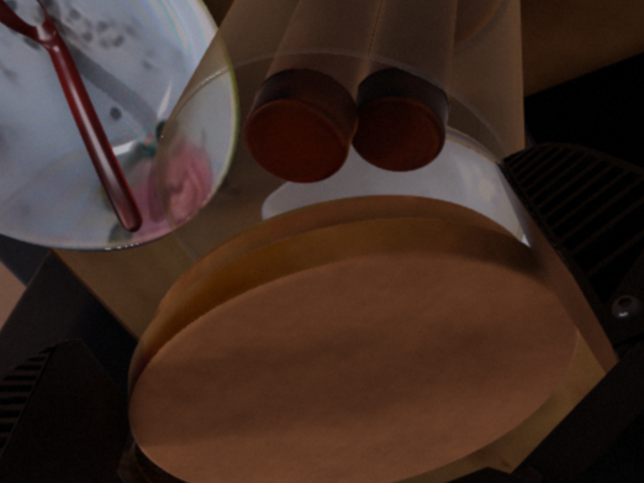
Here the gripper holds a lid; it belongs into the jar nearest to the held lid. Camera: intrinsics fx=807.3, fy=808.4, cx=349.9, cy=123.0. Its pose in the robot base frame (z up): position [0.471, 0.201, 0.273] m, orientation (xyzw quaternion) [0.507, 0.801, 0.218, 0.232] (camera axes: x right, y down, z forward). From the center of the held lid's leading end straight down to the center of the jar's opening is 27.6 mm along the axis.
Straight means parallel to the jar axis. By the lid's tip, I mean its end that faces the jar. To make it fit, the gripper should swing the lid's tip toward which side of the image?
Right
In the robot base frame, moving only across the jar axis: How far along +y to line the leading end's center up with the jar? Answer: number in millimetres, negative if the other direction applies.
-10
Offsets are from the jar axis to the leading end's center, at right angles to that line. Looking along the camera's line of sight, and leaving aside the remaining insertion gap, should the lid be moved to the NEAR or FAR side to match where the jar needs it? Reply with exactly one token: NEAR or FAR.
NEAR
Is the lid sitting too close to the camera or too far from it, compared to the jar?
Too far
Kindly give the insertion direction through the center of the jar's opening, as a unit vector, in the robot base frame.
[0.00, 0.00, -1.00]
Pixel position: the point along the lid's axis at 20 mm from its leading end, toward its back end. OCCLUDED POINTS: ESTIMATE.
(361, 396)
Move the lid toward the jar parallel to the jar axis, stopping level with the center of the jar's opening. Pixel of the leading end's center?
(361, 240)
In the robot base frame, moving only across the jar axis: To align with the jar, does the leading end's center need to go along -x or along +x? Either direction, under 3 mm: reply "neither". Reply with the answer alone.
-x
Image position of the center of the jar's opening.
(335, 209)
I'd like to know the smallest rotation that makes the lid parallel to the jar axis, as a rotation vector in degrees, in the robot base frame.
[21, 1, 0]
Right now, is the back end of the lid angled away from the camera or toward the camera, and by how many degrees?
Away from the camera, 4 degrees
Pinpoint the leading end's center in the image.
(345, 320)
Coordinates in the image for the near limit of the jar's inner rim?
(366, 57)
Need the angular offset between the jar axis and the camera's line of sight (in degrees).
43°
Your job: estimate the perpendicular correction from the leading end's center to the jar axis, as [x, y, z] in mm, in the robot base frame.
[-6.8, -10.4, 0.0]
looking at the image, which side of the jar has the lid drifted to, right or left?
right
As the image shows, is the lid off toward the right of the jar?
Yes
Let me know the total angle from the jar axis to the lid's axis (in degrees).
21°
